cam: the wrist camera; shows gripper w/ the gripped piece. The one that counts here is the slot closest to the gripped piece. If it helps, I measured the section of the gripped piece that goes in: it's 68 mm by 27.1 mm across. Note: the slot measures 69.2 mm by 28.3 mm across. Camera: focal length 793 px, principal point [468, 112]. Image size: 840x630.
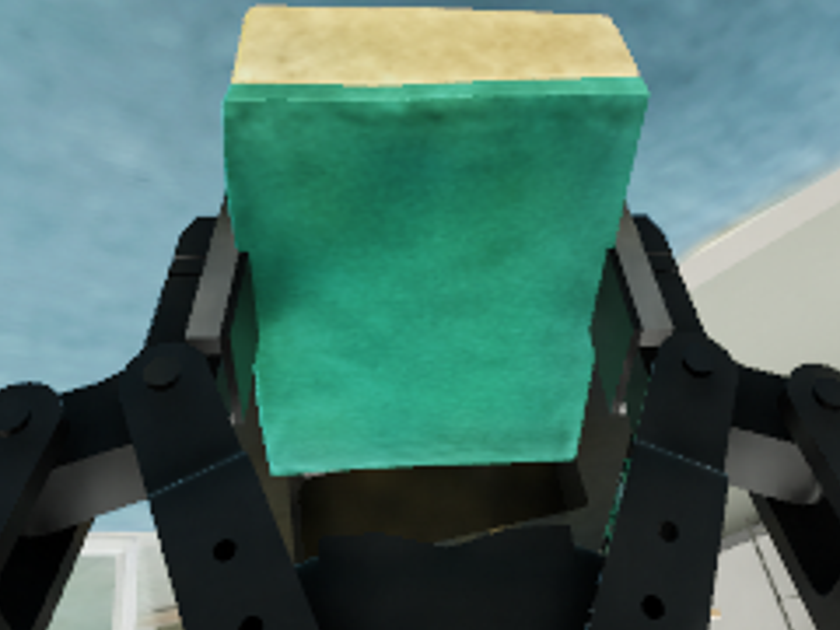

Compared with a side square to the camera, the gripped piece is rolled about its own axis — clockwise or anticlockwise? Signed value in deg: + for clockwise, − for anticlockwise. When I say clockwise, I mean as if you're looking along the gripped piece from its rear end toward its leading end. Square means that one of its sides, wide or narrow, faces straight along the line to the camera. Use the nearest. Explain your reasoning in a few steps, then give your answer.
Across its leading end, its midline runs from [274, 425] to [563, 412]
Square to the camera, that would run from [276, 417] to [564, 420]
So it's rolled about 4° anticlockwise
So: -4
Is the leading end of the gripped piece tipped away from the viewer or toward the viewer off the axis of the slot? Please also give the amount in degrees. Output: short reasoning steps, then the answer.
If it were straight, the gripped piece would be seen about 19° from end-on
It's seen about 34° from end-on
Its rear end leans 34 - 19 = 15° away from the viewer, so its leading end points toward the viewer
So: 15° toward
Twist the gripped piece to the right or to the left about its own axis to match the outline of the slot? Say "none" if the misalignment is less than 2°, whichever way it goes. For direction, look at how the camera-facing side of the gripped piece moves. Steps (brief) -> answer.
Across its leading end, its midline runs from [274, 425] to [563, 412]
Matched to the slot, that would run from [274, 445] to [558, 394]
So it's rolled about 9° to the left
So: right
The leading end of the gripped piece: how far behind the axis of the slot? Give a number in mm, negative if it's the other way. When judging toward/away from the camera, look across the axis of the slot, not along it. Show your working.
Leading end at [421, 418], slot at [435, 476]
Gap along the axis ≈ 14.6 mm
Pushed straight in, it lands at [421, 439]
Its miss has a component of 36.6 px away from the viewer
Scale that way ≈ 4.27 px/mm
Offset = 36.6 / 4.27 = 8.6 mm
So: 8.6
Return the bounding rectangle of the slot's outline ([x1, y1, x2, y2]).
[285, 390, 589, 576]
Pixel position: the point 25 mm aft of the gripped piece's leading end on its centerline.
[423, 349]
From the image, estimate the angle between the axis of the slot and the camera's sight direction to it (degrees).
16
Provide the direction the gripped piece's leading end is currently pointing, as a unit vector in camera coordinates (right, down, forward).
[-0.05, 0.82, 0.57]
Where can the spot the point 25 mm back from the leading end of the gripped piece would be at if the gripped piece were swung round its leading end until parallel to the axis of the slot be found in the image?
[422, 376]
